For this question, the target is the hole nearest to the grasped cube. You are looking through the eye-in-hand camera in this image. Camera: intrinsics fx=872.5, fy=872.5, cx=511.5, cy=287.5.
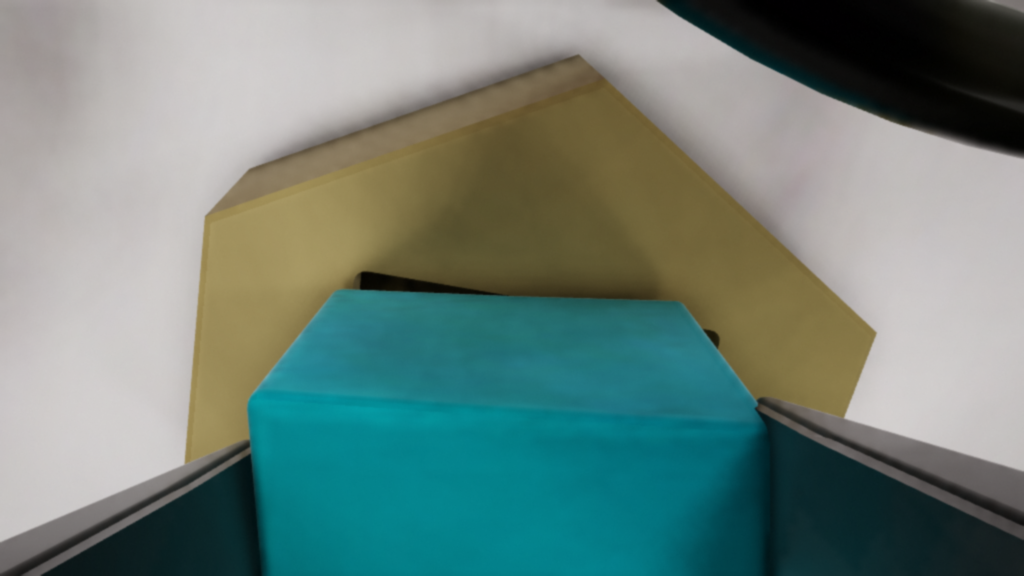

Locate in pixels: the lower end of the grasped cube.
(510, 440)
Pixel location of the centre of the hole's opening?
(517, 449)
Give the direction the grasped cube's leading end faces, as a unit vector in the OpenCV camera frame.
[-0.04, -0.25, 0.97]
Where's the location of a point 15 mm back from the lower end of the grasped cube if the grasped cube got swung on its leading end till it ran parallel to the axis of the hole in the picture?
(517, 509)
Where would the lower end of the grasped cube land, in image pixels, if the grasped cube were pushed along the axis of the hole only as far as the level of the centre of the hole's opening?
(508, 421)
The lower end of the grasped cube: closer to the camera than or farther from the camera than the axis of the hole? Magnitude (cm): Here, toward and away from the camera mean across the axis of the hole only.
0.46 cm closer
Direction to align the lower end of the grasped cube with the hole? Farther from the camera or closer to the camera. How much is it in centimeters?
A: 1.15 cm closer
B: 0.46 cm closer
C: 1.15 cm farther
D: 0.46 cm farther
D
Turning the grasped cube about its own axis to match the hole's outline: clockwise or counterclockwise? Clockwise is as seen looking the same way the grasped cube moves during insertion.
Clockwise
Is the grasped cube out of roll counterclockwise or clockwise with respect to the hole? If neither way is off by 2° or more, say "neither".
Counterclockwise
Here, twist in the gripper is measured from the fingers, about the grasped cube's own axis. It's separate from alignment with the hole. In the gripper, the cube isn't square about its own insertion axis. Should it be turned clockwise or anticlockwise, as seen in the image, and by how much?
anticlockwise, 8°
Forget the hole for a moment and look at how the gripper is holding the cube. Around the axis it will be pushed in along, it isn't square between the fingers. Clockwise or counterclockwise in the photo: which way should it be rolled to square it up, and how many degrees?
counterclockwise, 8 degrees
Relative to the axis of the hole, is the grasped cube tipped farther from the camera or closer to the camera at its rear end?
Closer
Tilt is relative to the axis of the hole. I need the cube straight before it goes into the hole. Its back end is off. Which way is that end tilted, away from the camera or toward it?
Toward the camera.
